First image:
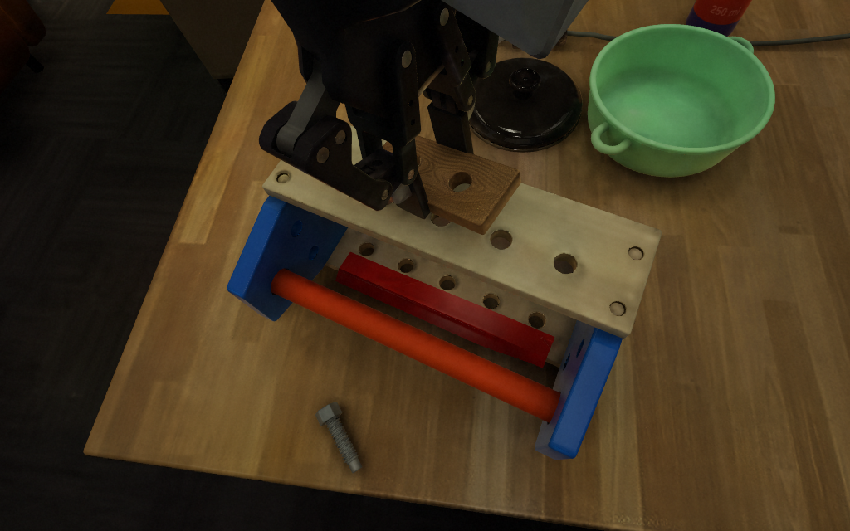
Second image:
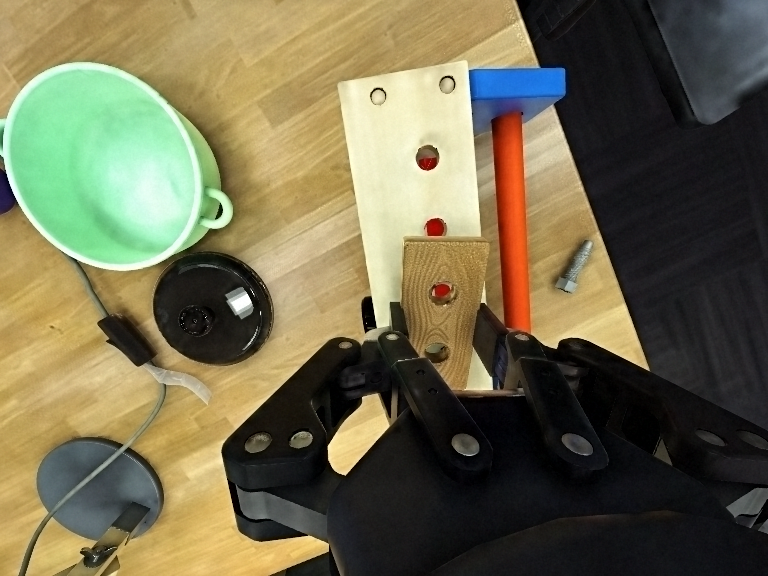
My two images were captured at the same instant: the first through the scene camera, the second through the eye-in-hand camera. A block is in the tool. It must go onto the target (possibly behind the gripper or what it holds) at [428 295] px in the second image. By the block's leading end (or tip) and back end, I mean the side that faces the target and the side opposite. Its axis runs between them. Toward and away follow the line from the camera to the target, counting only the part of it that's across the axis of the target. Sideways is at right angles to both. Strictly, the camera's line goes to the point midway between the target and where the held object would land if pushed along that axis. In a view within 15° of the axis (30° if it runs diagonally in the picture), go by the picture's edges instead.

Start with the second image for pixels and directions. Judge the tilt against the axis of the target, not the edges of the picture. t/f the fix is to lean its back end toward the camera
true

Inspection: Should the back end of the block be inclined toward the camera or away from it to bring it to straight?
The back end should be inclined 12° toward the camera.

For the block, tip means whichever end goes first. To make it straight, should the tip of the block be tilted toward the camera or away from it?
The tip should be tilted 12° away from the camera.

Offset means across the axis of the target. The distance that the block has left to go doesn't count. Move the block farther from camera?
No

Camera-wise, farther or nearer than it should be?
Farther

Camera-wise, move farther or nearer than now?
Nearer

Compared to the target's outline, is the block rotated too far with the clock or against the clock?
with
